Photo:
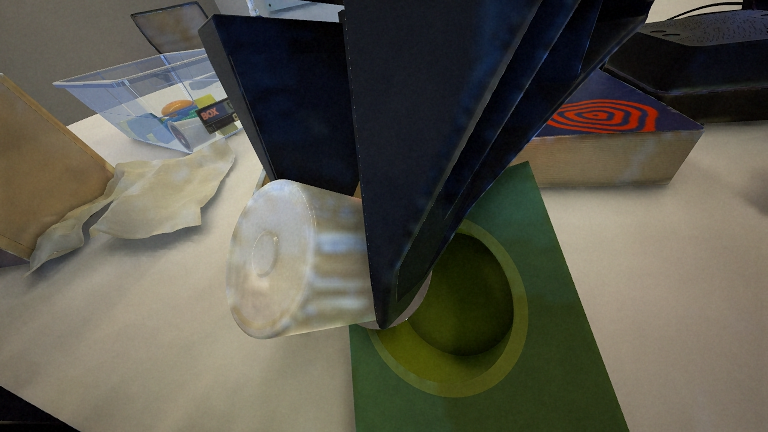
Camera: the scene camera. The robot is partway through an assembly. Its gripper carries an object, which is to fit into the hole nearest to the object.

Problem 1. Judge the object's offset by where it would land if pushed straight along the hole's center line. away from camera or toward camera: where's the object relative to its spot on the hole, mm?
away from camera, 21 mm
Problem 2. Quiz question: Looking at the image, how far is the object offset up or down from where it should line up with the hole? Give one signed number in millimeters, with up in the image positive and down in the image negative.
+14 mm
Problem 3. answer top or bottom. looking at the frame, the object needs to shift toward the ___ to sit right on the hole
bottom
